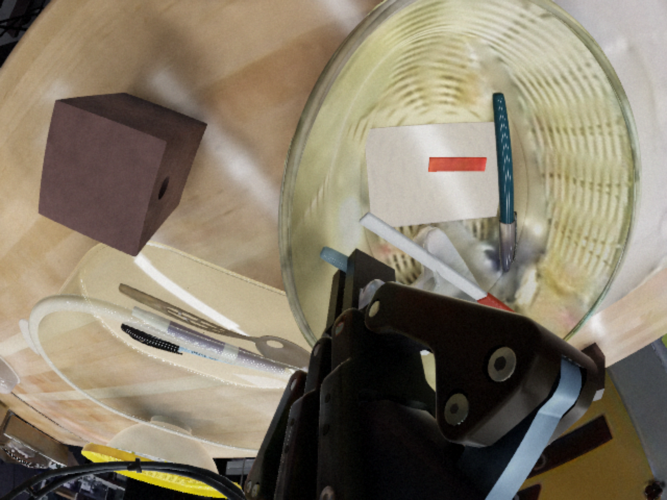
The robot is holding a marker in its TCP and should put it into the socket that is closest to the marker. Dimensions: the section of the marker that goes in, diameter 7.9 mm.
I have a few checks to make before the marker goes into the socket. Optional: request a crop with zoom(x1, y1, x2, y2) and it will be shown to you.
zoom(90, 50, 390, 350)
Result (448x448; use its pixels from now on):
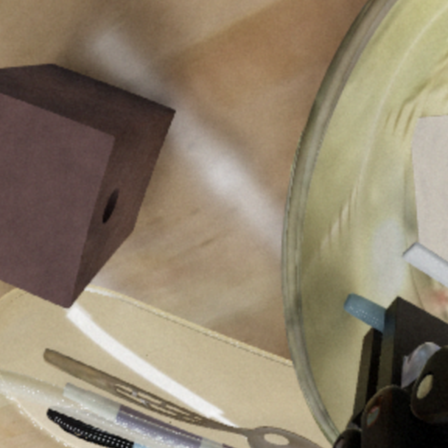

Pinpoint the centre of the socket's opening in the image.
(110, 205)

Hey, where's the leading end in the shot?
(345, 299)

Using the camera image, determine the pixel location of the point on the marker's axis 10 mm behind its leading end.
(375, 315)

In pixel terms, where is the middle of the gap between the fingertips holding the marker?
(407, 332)

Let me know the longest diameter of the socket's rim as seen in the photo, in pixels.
39 px

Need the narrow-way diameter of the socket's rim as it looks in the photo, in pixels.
8 px

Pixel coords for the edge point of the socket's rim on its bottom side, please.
(103, 223)

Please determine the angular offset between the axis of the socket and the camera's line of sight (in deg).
77°

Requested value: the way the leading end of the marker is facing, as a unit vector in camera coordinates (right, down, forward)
[-0.86, -0.47, -0.20]

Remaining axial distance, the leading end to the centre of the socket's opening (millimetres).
71.4 mm

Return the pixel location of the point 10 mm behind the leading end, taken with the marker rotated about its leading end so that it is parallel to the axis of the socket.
(376, 311)

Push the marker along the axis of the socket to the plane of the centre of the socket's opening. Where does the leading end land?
(113, 206)

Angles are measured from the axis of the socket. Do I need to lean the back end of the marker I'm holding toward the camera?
No.

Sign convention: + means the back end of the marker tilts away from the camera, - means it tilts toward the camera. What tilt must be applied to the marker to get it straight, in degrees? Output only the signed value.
+6

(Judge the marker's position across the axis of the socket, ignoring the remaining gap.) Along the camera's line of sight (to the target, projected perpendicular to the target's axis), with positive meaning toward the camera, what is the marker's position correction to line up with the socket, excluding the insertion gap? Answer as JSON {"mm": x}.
{"mm": 3.0}

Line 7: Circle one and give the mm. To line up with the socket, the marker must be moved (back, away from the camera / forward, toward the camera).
Forward, toward the camera, 3.0 mm

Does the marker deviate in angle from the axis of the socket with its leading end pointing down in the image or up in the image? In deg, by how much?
Up, 7°

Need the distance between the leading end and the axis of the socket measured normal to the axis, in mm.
3.0 mm
